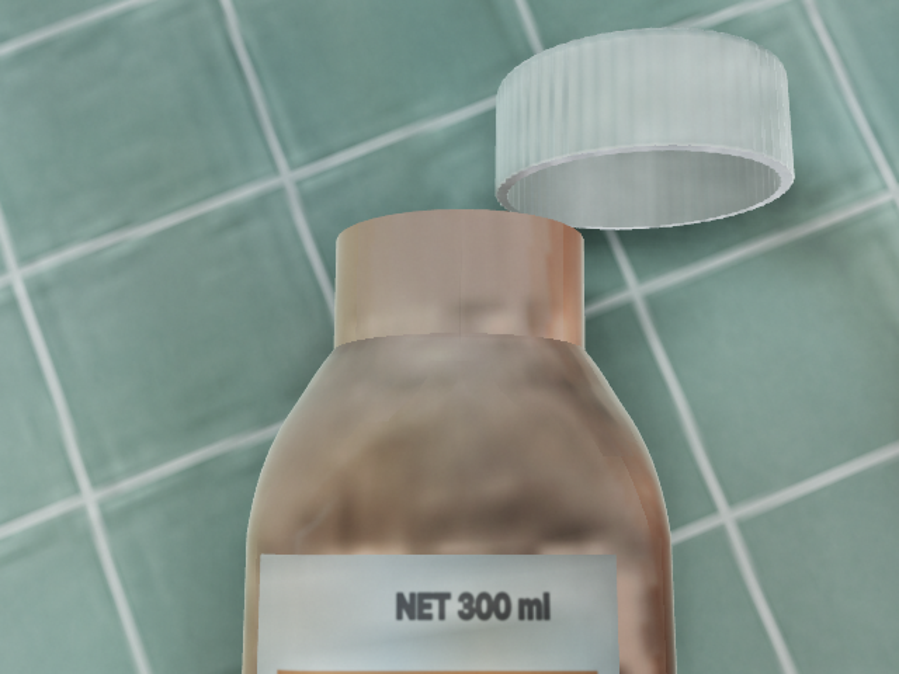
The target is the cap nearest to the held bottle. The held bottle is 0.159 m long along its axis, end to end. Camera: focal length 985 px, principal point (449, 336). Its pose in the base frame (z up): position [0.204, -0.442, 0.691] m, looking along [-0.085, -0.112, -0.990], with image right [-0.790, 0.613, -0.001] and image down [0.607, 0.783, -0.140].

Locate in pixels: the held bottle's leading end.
(459, 244)

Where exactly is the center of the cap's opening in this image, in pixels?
(640, 193)

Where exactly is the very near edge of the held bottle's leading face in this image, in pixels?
(446, 208)

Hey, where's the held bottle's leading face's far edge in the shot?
(470, 272)

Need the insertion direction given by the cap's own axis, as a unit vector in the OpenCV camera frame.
[0.00, -0.99, 0.14]

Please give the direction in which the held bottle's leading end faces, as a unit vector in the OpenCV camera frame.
[0.01, -0.99, 0.16]

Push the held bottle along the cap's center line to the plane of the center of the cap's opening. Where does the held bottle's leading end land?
(459, 195)

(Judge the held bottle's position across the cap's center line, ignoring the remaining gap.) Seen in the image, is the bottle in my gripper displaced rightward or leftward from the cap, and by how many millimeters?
Leftward, 25.5 mm

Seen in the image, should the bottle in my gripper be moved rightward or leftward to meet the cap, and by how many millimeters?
Rightward, 25.5 mm

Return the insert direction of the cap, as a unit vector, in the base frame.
[-0.61, -0.79, 0.00]

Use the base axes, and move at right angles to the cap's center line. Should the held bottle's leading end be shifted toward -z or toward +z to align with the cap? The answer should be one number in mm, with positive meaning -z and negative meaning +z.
-0.9

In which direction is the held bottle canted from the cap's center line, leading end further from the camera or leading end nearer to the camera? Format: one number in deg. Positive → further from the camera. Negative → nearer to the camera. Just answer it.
1.2

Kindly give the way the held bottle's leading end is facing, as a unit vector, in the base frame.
[-0.62, -0.79, -0.02]
